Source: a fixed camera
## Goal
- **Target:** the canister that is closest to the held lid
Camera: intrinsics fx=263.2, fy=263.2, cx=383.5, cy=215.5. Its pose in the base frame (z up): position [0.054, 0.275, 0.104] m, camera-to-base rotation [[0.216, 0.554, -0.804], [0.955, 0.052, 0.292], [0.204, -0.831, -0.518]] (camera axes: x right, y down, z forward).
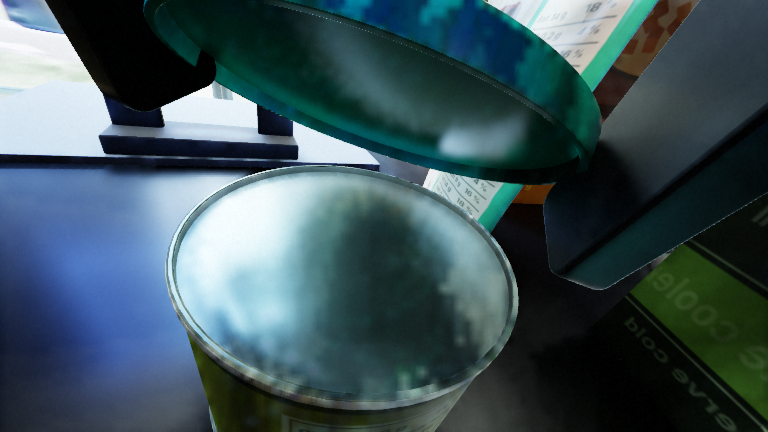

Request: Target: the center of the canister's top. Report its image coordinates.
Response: x=361, y=228
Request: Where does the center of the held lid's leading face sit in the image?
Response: x=377, y=132
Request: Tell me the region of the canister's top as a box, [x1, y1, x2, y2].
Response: [165, 164, 518, 402]
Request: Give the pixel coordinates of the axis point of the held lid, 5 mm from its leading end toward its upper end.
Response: x=383, y=112
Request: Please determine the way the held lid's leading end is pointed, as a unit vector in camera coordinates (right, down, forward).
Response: [-0.30, 0.95, 0.10]
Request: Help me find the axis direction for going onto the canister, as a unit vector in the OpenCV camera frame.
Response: [-0.20, 0.83, 0.52]
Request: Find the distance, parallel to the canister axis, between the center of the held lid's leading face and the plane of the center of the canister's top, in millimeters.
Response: 24.9 mm
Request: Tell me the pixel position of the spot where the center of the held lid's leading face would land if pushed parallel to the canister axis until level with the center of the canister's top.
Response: x=361, y=215
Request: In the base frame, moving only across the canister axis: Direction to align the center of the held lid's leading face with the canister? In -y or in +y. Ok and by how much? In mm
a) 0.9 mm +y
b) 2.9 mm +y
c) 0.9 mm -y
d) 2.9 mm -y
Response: c
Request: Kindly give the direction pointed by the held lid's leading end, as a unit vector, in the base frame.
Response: [0.38, -0.21, -0.90]
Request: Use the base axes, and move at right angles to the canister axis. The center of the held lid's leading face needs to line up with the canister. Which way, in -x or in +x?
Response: +x
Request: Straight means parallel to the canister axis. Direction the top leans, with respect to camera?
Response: Away from the camera.
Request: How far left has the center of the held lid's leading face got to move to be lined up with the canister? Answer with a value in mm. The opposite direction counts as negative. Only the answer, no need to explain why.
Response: -0.8
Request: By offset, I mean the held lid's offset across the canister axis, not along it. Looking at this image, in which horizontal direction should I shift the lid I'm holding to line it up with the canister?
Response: To the right.
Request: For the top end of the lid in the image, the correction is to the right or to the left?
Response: left
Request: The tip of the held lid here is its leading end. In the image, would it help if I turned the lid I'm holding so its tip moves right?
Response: Yes
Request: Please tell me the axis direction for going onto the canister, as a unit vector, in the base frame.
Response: [0.00, 0.00, -1.00]
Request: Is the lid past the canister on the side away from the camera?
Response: Yes
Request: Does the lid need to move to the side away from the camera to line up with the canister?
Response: No
